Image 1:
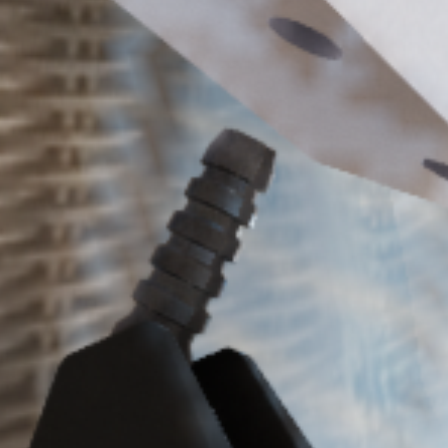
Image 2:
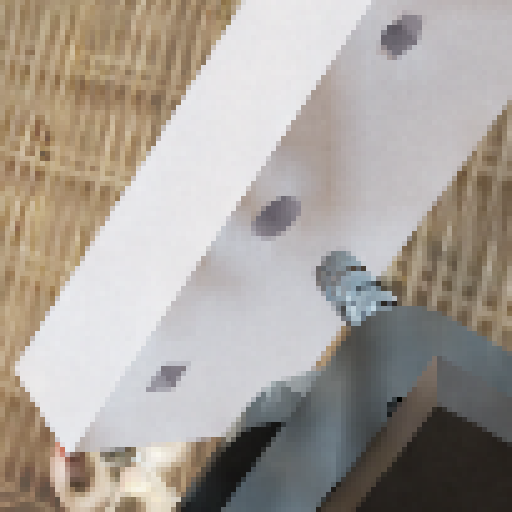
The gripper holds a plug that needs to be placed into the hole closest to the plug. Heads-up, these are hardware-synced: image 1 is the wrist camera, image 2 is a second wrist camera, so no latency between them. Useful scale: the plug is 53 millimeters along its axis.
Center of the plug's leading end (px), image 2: (330, 264)
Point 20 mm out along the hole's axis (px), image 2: (339, 293)
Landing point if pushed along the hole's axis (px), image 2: (286, 211)
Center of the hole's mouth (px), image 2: (276, 217)
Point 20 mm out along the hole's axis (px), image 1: (229, 178)
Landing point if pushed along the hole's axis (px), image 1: (303, 42)
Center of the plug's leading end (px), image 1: (250, 139)
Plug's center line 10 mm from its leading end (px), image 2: (362, 302)
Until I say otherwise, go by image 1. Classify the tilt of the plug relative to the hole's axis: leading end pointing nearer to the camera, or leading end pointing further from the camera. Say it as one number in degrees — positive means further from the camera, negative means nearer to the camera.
+1
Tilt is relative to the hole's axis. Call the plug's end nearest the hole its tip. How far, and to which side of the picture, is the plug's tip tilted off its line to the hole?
3° to the left
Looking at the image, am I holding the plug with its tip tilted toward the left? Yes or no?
Yes
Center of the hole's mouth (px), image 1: (305, 38)
